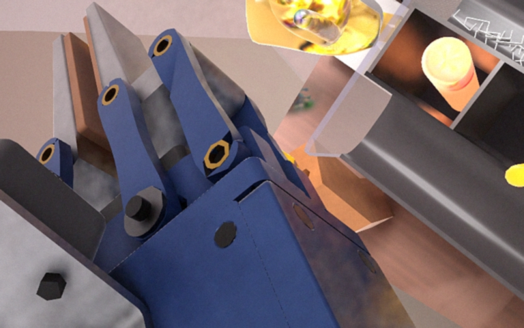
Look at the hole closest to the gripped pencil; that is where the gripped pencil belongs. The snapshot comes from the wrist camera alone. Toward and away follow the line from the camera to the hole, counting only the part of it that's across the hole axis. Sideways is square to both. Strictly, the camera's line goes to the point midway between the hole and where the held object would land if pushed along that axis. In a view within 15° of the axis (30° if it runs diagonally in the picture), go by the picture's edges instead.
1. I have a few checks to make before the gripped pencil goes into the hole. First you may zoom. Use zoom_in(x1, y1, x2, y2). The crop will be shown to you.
zoom_in(250, 110, 350, 210)
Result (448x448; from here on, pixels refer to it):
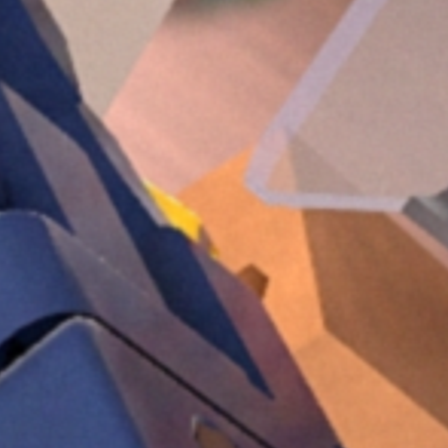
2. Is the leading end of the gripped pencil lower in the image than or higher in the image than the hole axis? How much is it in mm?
higher, 1.9 mm
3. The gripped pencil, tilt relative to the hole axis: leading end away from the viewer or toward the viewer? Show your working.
Leading end at [214, 254]
10 mm back along its center line: [182, 235]
If it were straight, that would be at [169, 218]
The difference has a component of 17.0 px toward the viewer
At about 4.77 px/mm, that's 17.0 / 4.77 = 3.6 mm
Its back end leans asin(3.6 / 10) = 21° that way, so its leading end points away from the viewer
So: away
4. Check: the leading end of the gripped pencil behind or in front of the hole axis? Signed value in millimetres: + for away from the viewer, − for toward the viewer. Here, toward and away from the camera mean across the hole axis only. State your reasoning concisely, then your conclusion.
Leading end at [214, 254], hole at [241, 294]
Gap along the axis ≈ 3.1 mm
Pushed straight in, it lands at [228, 266]
Its miss has a component of 28.0 px away from the viewer
Scale that way ≈ 4.87 px/mm
Offset = 28.0 / 4.87 = 5.7 mm
So: 5.7
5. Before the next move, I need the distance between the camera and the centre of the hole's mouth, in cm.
32.6 cm
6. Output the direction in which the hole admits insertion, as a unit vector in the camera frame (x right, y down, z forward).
[0.64, 0.49, 0.60]
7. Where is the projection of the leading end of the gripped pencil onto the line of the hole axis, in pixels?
[227, 283]
